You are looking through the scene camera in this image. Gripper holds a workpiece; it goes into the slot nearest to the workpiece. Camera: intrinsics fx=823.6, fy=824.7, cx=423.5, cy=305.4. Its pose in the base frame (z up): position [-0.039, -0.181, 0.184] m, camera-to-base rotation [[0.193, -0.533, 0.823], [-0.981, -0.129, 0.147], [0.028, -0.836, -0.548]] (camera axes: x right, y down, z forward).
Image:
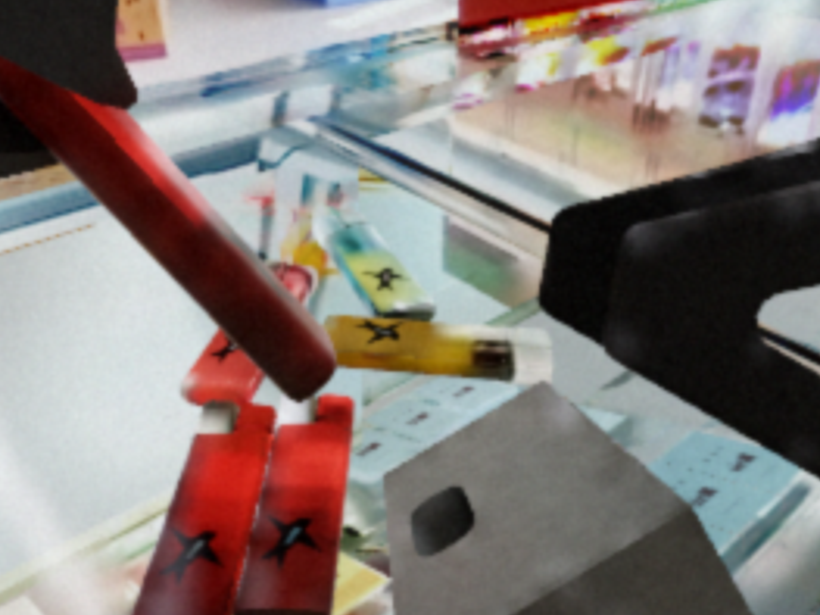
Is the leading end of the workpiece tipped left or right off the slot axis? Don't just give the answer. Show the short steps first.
Leading end at (315, 371)
50 mm back along its center line: (95, 135)
If it were straight, that would be at (152, 106)
The difference has a component of 61.0 px left
At about 6.6 px/mm, that's 61.0 / 6.6 = 9.2 mm
Its tail end leans asin(9.2 / 50) = 11° that way, so its leading end points right
=> Right

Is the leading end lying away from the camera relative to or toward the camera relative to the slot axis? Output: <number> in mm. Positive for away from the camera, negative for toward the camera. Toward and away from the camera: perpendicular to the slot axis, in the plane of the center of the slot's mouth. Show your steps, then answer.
Leading end at (315, 371), slot at (440, 518)
Gap along the axis ≈ 31.2 mm
Pushed straight in, it lands at (410, 525)
Its miss has a component of 11.0 px away from the camera
Scale that way ≈ 2.05 px/mm
Offset = 11.0 / 2.05 = 5.4 mm
=> 5.4

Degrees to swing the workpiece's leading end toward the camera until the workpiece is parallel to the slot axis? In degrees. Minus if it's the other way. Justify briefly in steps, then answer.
If it were straight, the workpiece would be seen about 83° from end-on
It's seen about 75° from end-on
Its tail end leans 83 - 75 = 8° toward the camera, so its leading end points away from the camera
=> 8

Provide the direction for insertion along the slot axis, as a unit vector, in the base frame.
[-0.26, -0.59, -0.77]

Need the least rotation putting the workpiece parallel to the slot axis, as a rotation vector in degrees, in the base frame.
[4, 10, -9]

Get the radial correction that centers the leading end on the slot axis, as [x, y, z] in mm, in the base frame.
[-1.6, -5.3, 4.6]
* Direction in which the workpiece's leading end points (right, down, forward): [0.62, 0.73, 0.29]
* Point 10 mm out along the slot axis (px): (410, 468)
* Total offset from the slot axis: 7.2 mm
